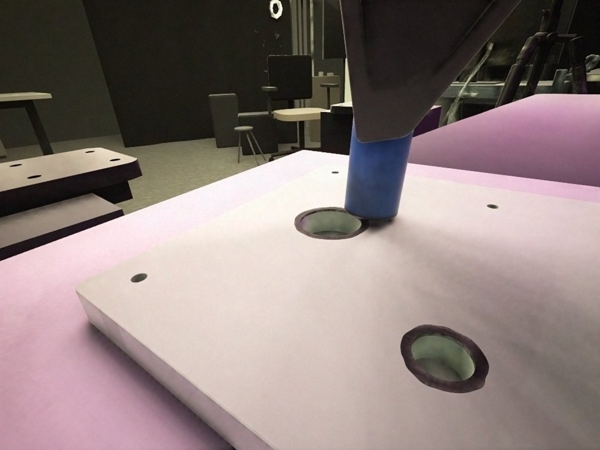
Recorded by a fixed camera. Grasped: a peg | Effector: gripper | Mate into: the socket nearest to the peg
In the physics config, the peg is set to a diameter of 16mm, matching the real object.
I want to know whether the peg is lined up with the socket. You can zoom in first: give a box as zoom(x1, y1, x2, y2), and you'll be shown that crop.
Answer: zoom(250, 100, 460, 310)
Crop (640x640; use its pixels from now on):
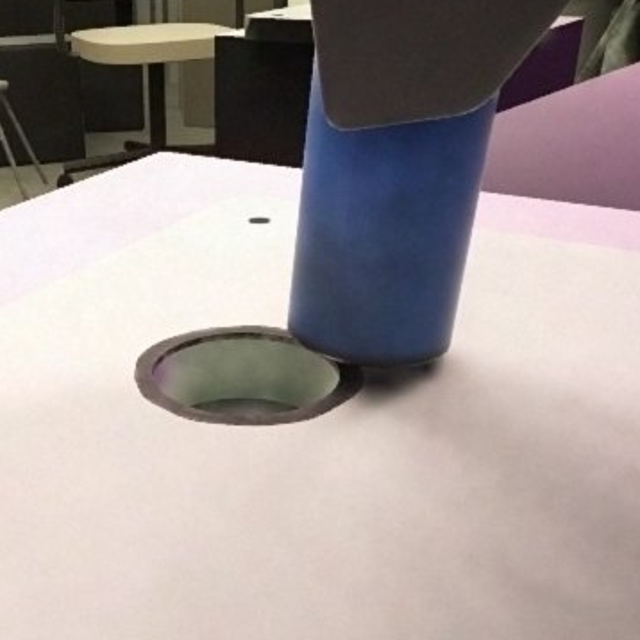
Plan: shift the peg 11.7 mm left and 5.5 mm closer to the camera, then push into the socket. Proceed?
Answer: No. Swing the peg's top 4° left, pivoting on its leading end. Then make that move, and push it straight in.
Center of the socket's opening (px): (244, 370)
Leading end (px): (366, 335)
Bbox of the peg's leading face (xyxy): [286, 305, 449, 370]
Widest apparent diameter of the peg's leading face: 164 px
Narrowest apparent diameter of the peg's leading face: 62 px
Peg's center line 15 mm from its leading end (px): (388, 186)
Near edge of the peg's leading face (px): (370, 369)
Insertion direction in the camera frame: [0.03, 0.89, 0.45]
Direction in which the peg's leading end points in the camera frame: [-0.03, 0.89, 0.45]
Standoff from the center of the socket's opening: 1.7 mm
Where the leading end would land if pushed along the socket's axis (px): (365, 351)
